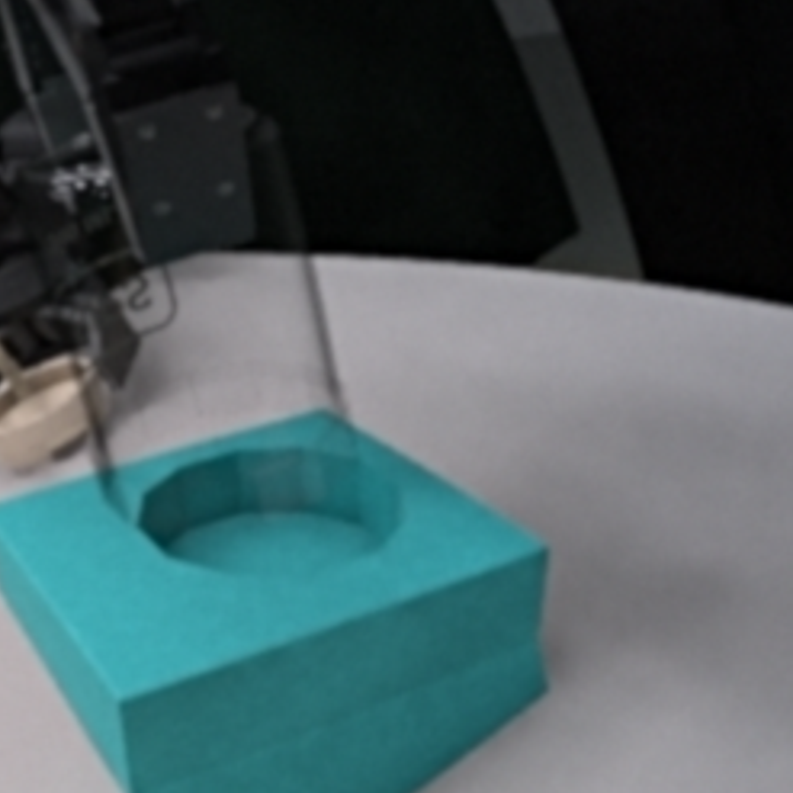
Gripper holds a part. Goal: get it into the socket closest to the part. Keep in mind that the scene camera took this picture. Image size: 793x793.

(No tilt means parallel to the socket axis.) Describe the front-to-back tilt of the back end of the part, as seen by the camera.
Leaning toward the camera

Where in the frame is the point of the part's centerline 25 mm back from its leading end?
[210, 388]

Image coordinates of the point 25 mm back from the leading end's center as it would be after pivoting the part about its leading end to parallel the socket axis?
[221, 385]

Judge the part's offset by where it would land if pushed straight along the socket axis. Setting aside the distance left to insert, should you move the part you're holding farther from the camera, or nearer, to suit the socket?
Nearer

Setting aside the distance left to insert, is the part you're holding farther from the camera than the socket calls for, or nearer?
Farther

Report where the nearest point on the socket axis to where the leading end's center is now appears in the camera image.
[269, 485]

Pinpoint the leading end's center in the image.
[229, 466]

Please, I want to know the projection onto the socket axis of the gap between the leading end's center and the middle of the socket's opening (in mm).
5.9

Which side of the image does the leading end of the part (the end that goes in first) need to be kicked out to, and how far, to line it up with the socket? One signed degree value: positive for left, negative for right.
7°

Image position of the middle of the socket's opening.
[271, 504]
